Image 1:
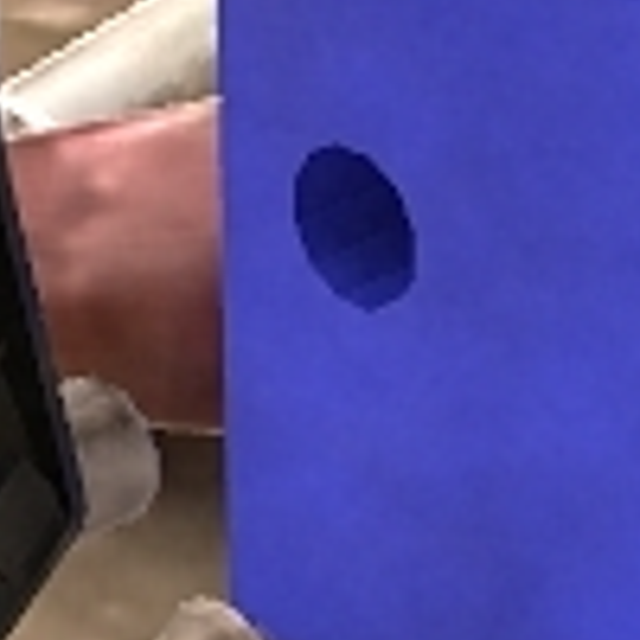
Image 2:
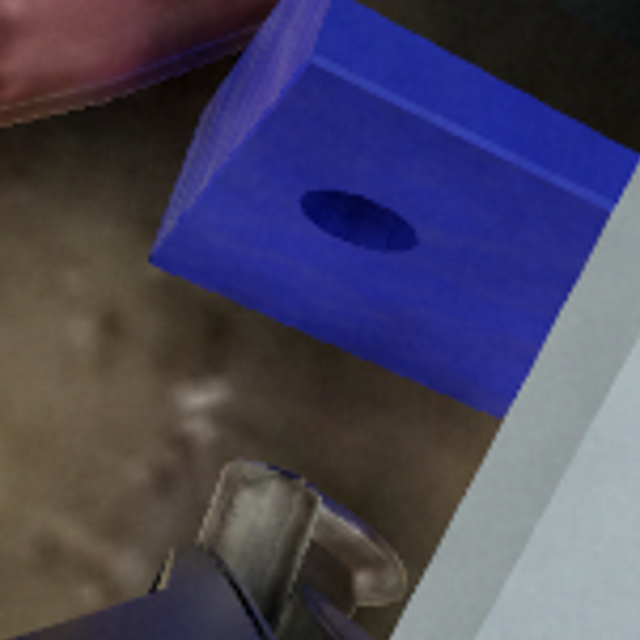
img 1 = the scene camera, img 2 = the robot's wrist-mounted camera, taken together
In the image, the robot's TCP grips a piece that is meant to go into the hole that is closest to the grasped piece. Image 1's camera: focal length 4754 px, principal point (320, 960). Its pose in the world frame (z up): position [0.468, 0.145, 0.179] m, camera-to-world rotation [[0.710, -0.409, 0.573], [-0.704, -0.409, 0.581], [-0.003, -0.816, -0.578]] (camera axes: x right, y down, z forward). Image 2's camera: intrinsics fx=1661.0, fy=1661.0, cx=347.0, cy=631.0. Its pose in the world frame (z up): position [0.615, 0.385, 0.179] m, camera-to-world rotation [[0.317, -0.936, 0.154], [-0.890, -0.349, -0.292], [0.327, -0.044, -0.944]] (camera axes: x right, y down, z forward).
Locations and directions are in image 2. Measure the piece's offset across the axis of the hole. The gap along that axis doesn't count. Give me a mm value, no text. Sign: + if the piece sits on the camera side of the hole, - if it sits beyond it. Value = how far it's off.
-7
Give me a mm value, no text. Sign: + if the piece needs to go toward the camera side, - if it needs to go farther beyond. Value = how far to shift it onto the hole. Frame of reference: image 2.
7
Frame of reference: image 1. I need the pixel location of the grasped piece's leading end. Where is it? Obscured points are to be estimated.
(113, 444)
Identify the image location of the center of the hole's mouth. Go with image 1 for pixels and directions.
(354, 228)
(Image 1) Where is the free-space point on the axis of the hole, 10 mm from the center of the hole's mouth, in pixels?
(248, 276)
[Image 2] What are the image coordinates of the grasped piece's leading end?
(275, 477)
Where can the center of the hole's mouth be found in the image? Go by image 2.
(358, 221)
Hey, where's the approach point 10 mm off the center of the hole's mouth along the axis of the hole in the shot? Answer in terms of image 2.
(324, 317)
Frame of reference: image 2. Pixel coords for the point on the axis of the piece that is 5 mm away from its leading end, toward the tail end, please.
(258, 525)
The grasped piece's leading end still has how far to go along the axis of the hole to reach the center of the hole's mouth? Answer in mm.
25 mm
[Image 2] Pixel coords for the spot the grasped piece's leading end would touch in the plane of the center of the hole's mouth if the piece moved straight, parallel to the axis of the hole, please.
(356, 248)
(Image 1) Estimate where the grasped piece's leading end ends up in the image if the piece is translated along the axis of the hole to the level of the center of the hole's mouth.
(375, 320)
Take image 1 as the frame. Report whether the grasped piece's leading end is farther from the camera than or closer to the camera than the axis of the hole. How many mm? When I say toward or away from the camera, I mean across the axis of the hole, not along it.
2 mm farther
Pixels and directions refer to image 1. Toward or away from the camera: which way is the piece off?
Away from the camera
